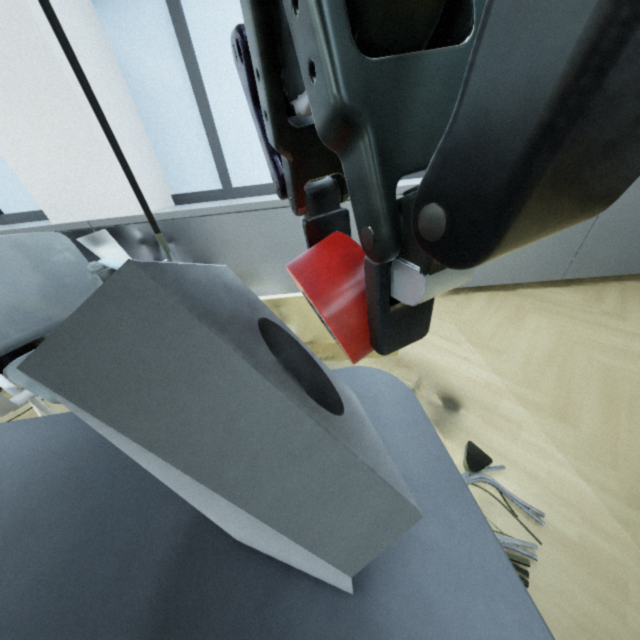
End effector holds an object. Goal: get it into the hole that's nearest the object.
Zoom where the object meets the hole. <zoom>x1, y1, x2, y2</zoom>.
<zoom>190, 270, 420, 500</zoom>
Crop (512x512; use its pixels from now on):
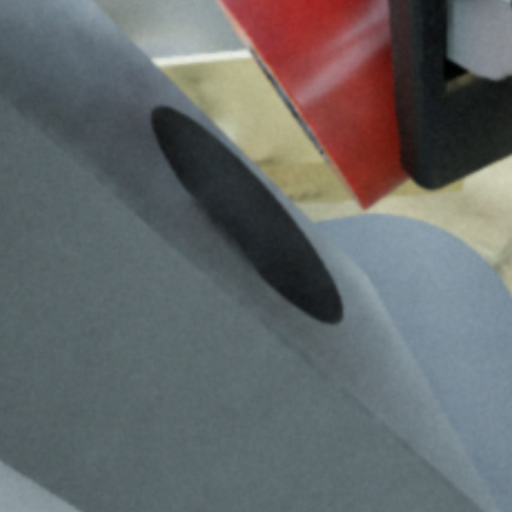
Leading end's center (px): (286, 102)
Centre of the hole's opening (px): (251, 206)
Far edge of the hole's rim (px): (265, 185)
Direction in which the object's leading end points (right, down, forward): [-0.82, 0.57, -0.03]
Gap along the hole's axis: 18.7 mm
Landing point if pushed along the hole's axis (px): (217, 165)
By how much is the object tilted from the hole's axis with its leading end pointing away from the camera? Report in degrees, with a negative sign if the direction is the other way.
-4
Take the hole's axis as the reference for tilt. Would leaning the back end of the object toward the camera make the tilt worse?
No
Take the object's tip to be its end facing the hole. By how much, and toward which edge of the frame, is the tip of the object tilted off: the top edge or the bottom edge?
7° toward the top edge
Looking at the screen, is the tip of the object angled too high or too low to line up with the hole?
Too high
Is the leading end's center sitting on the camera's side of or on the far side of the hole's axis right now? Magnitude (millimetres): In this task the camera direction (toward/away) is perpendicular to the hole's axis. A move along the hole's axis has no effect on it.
Far side, 1.7 mm
